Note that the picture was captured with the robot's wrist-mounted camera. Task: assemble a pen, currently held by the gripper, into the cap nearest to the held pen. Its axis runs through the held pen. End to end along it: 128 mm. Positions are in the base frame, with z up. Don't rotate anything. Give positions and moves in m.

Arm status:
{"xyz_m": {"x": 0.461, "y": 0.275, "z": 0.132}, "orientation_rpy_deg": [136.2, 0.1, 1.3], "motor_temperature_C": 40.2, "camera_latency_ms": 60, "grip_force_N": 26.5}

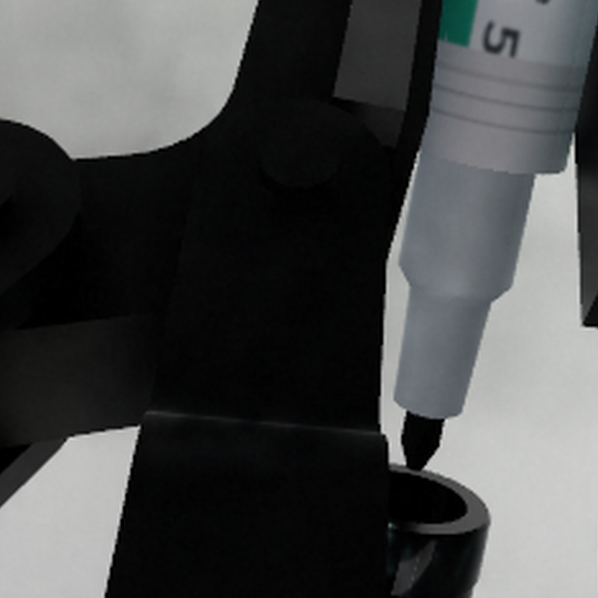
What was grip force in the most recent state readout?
26.5 N

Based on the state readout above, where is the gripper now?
{"x": 0.461, "y": 0.275, "z": 0.132}

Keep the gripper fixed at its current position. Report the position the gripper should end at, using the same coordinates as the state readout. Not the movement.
{"x": 0.461, "y": 0.275, "z": 0.132}
